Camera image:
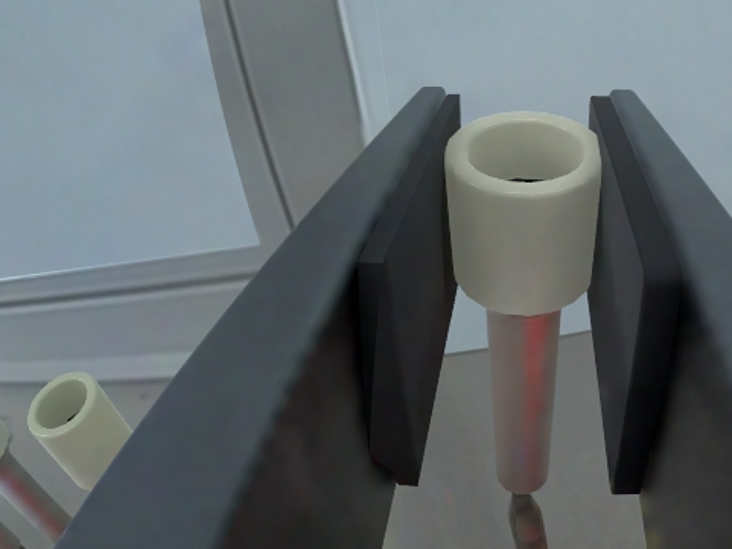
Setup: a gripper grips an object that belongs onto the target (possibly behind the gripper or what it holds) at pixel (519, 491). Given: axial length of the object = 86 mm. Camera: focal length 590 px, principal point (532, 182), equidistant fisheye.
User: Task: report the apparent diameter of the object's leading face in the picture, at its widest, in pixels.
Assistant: 52 px
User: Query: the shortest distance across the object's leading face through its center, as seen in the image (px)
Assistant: 44 px
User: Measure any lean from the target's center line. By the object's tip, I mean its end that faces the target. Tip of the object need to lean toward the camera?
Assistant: Yes
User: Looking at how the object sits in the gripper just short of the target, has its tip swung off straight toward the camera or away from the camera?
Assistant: Its tip has swung 5° away from the camera.
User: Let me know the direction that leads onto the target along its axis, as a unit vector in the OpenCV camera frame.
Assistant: [0.09, 0.87, 0.49]
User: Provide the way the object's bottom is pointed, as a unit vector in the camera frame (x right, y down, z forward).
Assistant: [-0.02, 0.83, 0.56]
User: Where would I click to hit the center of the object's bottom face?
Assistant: (522, 471)
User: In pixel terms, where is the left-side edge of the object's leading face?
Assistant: (496, 475)
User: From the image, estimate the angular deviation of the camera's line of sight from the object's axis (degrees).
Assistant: 28°
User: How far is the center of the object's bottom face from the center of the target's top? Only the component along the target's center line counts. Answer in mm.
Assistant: 9.2 mm
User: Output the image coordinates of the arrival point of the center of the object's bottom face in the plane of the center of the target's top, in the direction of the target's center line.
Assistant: (526, 491)
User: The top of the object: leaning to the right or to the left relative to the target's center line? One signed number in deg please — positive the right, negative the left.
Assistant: 5
